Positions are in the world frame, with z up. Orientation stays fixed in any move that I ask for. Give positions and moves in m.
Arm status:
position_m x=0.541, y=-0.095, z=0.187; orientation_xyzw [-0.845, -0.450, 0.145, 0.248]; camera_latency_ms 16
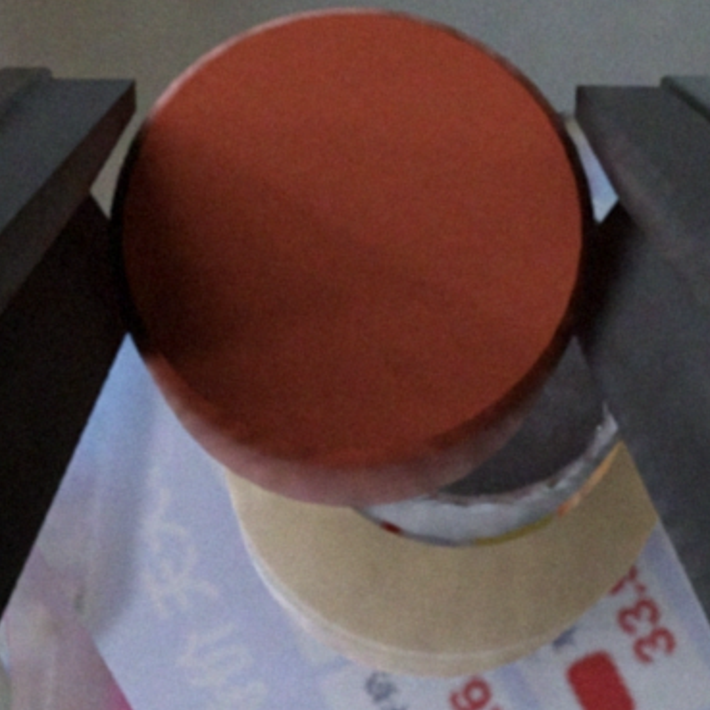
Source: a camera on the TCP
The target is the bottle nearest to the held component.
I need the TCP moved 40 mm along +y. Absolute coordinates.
x=0.541, y=-0.055, z=0.187
